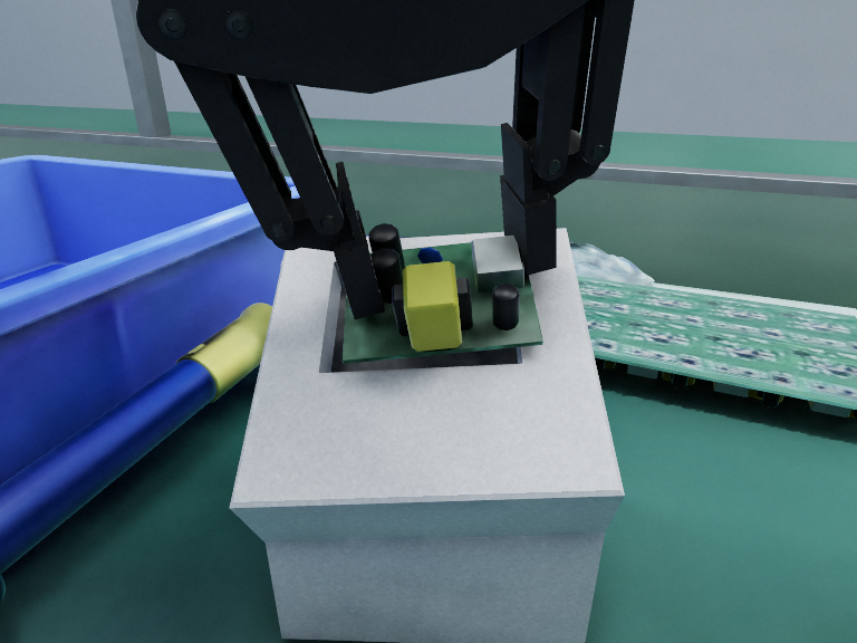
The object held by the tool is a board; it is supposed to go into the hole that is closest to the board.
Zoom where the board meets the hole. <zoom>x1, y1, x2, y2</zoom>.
<zoom>190, 180, 600, 590</zoom>
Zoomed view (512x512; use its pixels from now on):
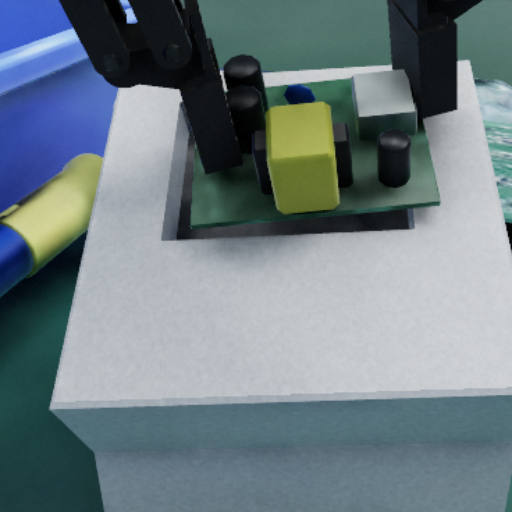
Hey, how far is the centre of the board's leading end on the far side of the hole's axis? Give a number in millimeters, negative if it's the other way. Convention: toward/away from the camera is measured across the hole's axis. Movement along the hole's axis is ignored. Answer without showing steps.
0.5
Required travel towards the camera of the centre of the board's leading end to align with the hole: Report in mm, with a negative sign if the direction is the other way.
0.5
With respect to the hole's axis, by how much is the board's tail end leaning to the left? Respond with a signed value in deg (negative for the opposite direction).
1
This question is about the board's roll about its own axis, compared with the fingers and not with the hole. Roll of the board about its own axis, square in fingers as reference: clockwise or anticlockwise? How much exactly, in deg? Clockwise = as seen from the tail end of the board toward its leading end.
clockwise, 11°
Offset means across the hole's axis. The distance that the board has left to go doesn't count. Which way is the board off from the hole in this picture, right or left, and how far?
Right, 5.0 mm
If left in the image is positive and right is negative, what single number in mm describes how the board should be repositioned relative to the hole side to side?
+5.0 mm
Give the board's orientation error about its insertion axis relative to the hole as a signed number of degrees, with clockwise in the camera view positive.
-3°
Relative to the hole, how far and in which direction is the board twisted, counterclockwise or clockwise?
It's twisted 3° counterclockwise.
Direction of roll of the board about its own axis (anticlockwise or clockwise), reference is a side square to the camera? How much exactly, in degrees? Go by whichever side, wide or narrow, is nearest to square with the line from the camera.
clockwise, 3°
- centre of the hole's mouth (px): [287, 159]
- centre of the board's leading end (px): [309, 147]
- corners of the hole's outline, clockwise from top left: [179, 101], [397, 89], [415, 229], [160, 241]
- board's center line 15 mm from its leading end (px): [302, 96]
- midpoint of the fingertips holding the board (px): [320, 111]
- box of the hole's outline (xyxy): [160, 89, 415, 241]
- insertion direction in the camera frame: [0.08, 0.61, 0.79]
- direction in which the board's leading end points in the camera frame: [0.10, 0.62, 0.78]
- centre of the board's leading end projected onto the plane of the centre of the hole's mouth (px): [310, 155]
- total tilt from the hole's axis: 1°
